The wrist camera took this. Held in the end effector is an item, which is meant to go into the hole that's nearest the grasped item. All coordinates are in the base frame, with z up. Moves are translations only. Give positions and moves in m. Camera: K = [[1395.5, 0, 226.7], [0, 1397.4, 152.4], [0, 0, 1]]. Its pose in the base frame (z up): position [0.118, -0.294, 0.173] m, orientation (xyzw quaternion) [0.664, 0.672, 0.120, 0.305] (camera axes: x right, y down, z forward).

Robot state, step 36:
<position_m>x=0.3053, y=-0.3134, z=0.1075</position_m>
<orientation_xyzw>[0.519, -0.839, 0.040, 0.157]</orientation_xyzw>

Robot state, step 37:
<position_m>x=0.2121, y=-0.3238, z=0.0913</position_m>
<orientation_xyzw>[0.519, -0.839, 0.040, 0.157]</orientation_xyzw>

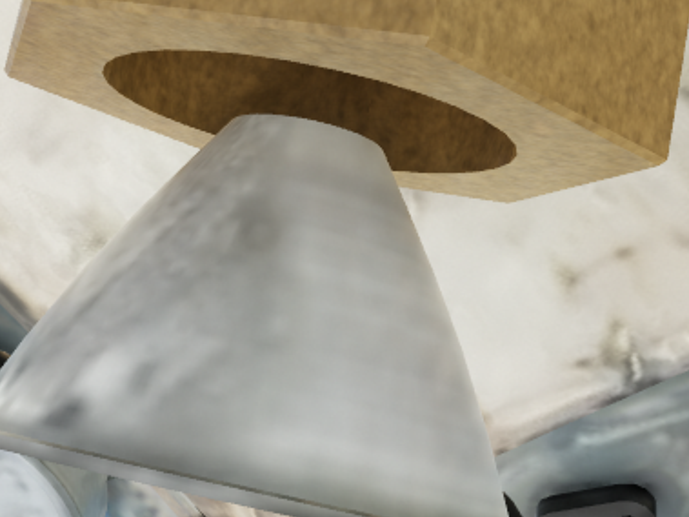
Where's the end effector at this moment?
x=0.2121, y=-0.3238, z=0.0913
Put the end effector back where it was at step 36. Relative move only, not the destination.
x=0.0932, y=0.0104, z=0.0162
